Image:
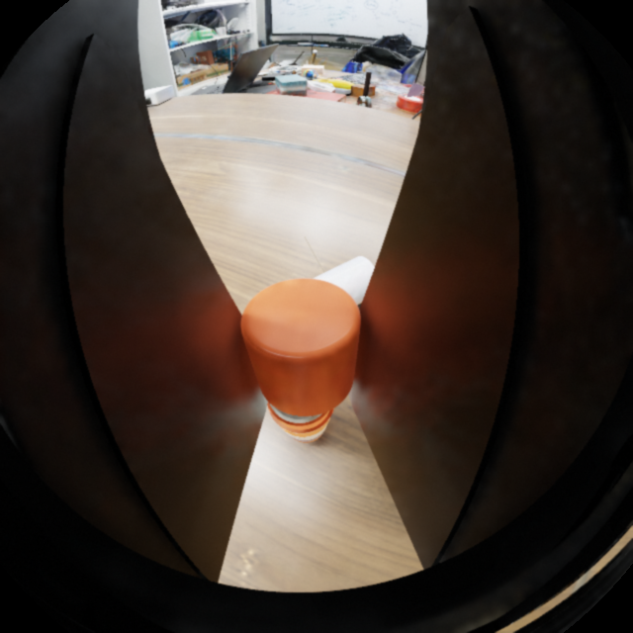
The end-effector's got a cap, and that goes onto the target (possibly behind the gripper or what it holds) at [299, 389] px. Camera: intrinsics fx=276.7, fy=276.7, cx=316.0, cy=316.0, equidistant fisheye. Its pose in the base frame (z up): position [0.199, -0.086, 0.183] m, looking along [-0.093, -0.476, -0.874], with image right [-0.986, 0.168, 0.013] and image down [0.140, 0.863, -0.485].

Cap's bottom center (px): x=306, y=373
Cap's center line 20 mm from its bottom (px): x=301, y=324
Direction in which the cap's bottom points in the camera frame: [0.03, 0.72, 0.69]

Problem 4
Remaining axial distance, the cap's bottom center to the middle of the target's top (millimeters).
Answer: Hard to tell when looking along the axis: probably 12 to 23 mm. A side view would help.
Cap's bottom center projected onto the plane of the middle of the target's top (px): x=307, y=388

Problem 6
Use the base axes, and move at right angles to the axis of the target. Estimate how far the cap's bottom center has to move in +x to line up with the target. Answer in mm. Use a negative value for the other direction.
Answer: 2.8

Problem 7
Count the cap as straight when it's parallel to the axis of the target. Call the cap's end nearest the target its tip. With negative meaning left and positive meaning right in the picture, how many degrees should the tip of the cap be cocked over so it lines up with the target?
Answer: -2°

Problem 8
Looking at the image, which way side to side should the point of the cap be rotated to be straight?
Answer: Left

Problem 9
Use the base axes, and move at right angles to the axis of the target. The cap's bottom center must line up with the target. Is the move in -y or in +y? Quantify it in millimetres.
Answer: 0.0 mm

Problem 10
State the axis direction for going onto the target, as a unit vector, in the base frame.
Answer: [0.00, 0.00, -1.00]

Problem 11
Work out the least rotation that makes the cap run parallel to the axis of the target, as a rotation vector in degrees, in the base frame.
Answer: [-17, 0, 0]

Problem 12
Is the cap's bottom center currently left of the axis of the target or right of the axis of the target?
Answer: Right

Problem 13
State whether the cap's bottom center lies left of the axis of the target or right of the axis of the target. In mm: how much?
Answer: Right, 2.8 mm

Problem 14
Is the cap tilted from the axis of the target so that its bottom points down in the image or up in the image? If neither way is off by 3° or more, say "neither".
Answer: Down

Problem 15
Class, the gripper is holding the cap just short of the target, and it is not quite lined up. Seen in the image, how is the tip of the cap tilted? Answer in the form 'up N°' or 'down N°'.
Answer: down 17°
